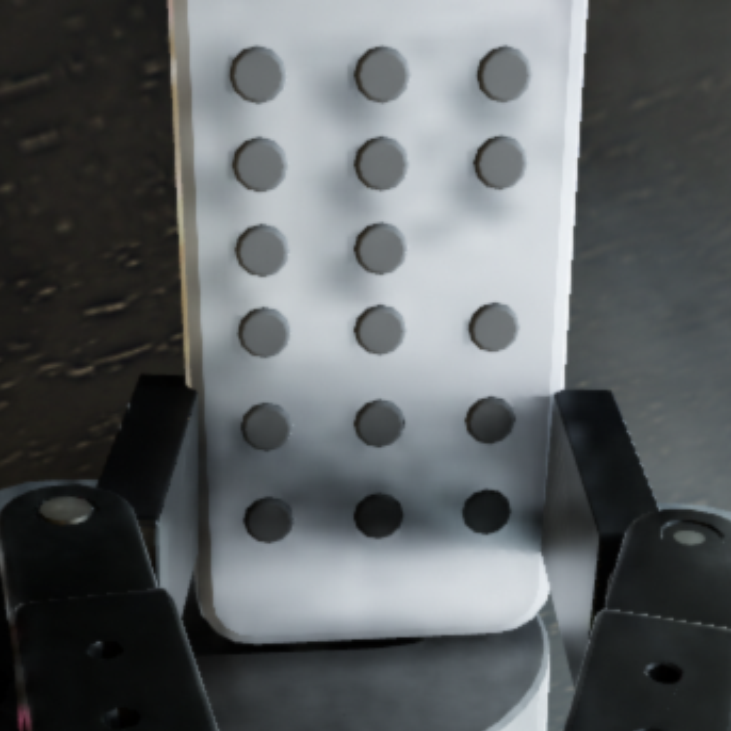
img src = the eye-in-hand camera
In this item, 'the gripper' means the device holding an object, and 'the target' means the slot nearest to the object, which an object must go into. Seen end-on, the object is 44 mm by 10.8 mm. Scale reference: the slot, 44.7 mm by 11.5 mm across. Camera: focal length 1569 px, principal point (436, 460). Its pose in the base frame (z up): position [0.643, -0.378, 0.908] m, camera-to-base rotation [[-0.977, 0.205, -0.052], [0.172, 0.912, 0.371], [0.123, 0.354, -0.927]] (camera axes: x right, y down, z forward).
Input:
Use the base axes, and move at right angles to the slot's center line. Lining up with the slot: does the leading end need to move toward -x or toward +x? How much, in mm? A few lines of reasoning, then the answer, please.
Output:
Move to the right ≈ -15.9 mm, along [-0.98, 0.19, 0.04]
Move away from the viewer ≈ 0.2 mm, along [-0.04, 0.01, -1.00]
x: -15.9 × -0.98 + 0.2 × -0.04 = 15.6 mm
So: 15.6 mm +x
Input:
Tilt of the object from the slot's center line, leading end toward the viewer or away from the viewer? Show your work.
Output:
If it were straight, the object would be seen about 63° from end-on
It's seen about 59° from end-on
Its rear end leans 63 - 59 = 4° toward the viewer, so its leading end points away from the viewer
So: Away
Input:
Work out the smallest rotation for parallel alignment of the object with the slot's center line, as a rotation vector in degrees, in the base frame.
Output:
[4, -1, 0]
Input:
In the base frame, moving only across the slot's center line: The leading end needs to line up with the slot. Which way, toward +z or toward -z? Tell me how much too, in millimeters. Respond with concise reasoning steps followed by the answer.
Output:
Move to the right ≈ -15.9 mm, along [-0.98, 0.19, 0.04]
Move away from the viewer ≈ 0.2 mm, along [-0.04, 0.01, -1.00]
z: -15.9 × 0.04 + 0.2 × -1.0 = -0.8 mm
So: 0.8 mm -z
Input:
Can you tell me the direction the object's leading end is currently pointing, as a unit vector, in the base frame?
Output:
[0.19, 0.98, -0.07]
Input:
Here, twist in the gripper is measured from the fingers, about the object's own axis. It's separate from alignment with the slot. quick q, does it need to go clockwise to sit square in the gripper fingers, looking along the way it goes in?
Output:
yes
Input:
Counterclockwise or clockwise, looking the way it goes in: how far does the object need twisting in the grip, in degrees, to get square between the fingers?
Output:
clockwise, 5 degrees
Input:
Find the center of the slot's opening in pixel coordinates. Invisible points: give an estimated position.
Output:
(248, 632)
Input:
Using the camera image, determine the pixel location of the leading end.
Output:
(373, 624)
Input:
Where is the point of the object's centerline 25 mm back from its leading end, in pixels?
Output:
(375, 444)
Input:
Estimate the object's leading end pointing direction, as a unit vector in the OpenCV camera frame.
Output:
[-0.02, 0.91, 0.42]
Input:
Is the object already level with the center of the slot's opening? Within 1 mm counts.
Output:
Yes
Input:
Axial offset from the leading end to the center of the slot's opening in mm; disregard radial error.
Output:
0.9 mm
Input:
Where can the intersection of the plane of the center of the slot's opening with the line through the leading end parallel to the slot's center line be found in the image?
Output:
(373, 630)
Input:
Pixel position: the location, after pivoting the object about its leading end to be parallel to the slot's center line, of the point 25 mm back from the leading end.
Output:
(375, 439)
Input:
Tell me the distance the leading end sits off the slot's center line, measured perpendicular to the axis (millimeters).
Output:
15.9
